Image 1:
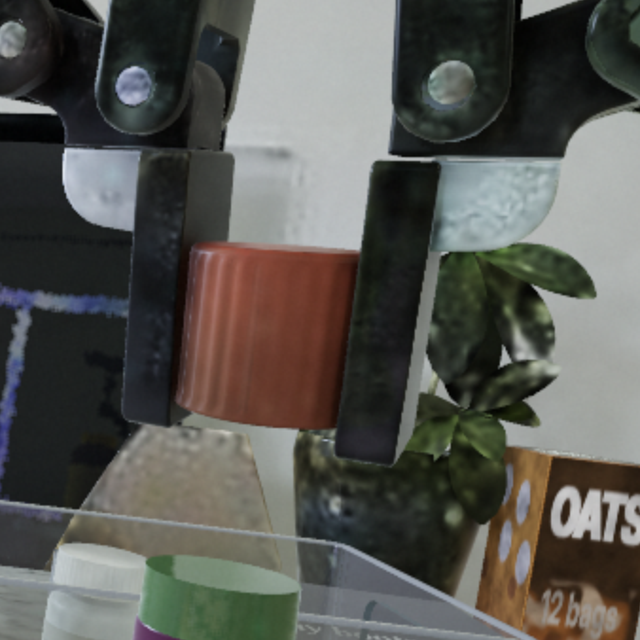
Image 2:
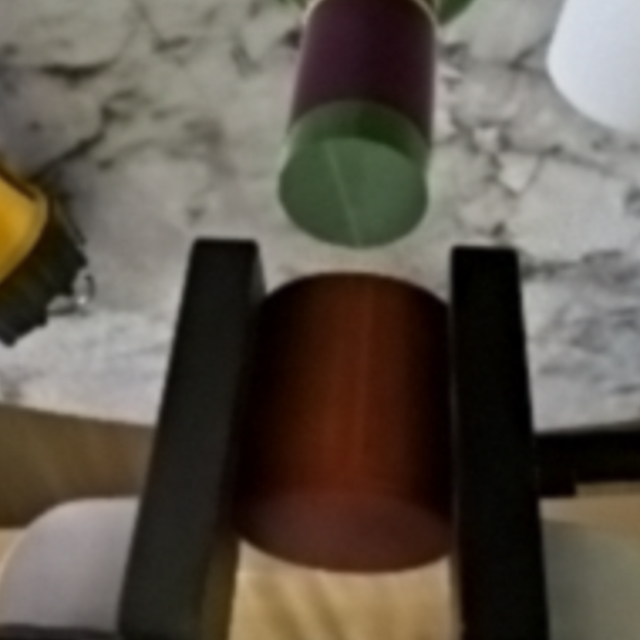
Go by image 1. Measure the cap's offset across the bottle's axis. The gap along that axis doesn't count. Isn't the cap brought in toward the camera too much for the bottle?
No
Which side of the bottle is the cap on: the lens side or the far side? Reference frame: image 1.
the far side
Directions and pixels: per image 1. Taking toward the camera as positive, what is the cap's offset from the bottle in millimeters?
-1.4 mm
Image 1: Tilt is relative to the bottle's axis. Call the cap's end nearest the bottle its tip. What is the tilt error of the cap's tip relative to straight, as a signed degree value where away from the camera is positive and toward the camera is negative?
+9.1°
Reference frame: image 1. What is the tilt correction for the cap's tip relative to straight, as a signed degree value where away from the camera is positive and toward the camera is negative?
-9.1°
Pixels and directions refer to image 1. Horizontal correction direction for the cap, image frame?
left
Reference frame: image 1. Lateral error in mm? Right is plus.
2.7 mm
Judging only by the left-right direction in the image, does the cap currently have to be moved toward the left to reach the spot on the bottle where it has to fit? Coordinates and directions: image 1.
Yes
